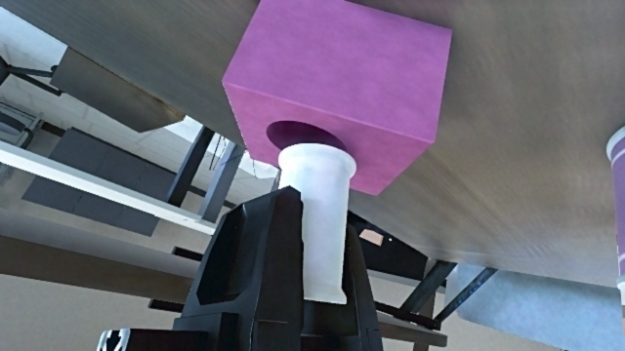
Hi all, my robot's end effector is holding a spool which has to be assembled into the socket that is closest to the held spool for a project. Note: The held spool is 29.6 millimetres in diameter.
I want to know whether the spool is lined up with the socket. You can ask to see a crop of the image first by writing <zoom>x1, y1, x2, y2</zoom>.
<zoom>210, 50, 480, 320</zoom>
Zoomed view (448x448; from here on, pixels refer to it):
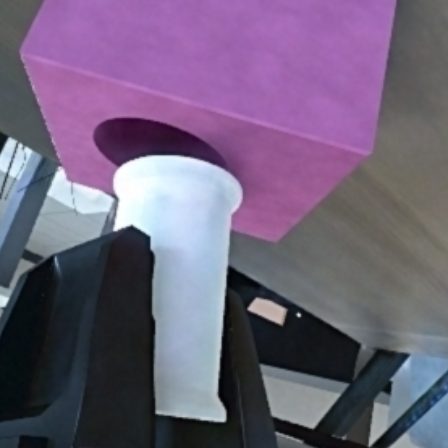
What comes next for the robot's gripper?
Tilt the spool's rear end 8° left and 5° away from the camera, pivoting on its leading end. Shift the spool 0.0060 m left. Then push it straight in.
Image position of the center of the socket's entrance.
[160, 158]
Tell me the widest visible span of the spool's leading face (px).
129 px
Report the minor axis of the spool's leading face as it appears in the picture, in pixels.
58 px
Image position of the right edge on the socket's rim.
[226, 179]
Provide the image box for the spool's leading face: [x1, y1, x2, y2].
[114, 154, 242, 214]
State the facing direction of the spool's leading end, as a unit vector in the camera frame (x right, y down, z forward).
[0.12, -0.90, 0.41]
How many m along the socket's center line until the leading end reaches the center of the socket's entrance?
0.0059 m
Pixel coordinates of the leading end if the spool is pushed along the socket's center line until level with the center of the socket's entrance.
[184, 166]
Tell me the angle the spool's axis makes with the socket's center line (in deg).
10°
